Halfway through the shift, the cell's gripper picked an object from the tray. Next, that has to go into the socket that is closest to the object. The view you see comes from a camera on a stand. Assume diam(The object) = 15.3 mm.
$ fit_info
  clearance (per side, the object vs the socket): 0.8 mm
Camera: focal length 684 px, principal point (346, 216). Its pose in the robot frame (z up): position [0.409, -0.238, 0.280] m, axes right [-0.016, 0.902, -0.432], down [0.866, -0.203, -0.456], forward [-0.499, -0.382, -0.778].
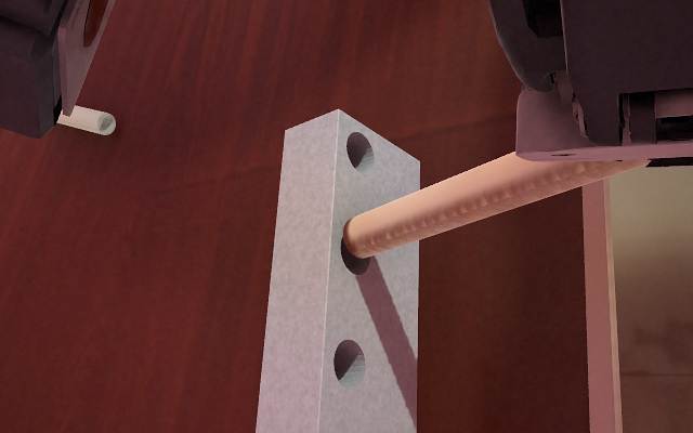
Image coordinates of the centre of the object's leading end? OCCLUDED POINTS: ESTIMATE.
(359, 237)
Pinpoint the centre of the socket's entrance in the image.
(355, 252)
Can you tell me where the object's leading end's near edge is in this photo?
(344, 241)
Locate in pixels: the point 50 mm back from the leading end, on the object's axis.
(462, 199)
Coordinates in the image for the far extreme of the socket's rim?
(369, 248)
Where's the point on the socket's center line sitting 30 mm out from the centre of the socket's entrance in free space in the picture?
(423, 236)
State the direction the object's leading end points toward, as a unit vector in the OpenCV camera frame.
[-0.63, 0.26, 0.73]
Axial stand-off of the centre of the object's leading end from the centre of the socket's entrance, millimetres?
2.6 mm
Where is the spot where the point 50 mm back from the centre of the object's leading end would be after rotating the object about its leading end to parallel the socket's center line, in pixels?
(480, 208)
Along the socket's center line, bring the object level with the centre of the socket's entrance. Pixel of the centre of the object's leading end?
(353, 239)
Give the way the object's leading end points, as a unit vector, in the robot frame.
[-0.13, -0.90, -0.42]
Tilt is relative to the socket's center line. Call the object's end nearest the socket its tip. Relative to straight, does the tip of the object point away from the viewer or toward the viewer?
away
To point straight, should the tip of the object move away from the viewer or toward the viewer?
toward
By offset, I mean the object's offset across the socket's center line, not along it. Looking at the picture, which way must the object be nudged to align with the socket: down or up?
Down
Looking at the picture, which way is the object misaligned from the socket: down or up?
Up
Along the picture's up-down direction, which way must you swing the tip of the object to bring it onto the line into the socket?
Upward
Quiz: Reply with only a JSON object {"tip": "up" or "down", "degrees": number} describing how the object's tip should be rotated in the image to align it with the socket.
{"tip": "up", "degrees": 4}
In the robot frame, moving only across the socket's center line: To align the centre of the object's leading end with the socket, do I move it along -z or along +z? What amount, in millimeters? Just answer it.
-z, 1.8 mm
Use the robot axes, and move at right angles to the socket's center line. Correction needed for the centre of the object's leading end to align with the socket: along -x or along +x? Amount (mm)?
+x, 4.5 mm
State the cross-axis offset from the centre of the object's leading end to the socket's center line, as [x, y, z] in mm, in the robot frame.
[4.5, -0.1, -1.8]
